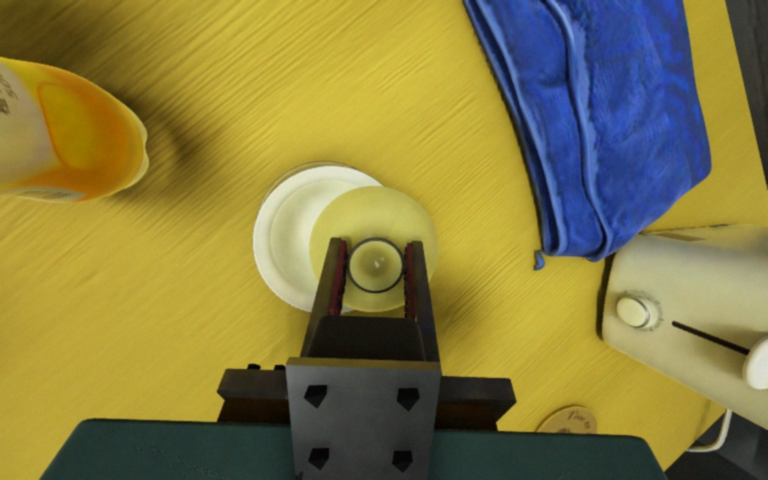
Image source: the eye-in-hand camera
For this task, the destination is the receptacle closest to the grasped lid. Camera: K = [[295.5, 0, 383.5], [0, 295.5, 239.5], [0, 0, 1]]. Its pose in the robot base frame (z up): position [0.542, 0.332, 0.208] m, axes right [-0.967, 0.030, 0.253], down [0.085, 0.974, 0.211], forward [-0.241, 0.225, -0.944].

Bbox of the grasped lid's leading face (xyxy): [309, 185, 438, 311]
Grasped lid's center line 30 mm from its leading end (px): (375, 265)
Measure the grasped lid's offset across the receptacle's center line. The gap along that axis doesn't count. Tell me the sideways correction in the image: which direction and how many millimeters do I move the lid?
Left, 21.8 mm
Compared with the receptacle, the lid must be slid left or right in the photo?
Left
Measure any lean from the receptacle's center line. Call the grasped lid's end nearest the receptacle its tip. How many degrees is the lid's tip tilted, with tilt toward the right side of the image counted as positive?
12°
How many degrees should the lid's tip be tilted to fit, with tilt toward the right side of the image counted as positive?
-12°
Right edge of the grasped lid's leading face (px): (438, 250)
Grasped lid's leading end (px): (374, 251)
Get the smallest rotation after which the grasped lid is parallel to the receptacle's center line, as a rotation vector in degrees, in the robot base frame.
[-2, -12, 0]
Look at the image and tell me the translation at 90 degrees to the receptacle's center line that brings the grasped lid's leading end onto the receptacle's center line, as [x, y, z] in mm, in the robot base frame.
[21.7, -4.2, 0.0]
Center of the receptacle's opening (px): (334, 243)
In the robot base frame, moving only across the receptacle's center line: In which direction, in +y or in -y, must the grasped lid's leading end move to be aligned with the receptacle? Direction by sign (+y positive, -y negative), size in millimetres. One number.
-4.2
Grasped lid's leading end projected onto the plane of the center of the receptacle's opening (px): (371, 247)
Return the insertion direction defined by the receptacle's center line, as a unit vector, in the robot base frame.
[0.00, 0.00, -1.00]
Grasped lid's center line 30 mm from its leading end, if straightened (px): (388, 266)
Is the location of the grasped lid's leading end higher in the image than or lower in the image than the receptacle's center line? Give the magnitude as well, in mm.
Lower, 3.6 mm
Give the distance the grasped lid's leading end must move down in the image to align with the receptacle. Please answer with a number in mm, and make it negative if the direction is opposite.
-3.6
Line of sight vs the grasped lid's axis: 14°
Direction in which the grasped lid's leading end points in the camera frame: [-0.05, -0.20, 0.98]
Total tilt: 12°
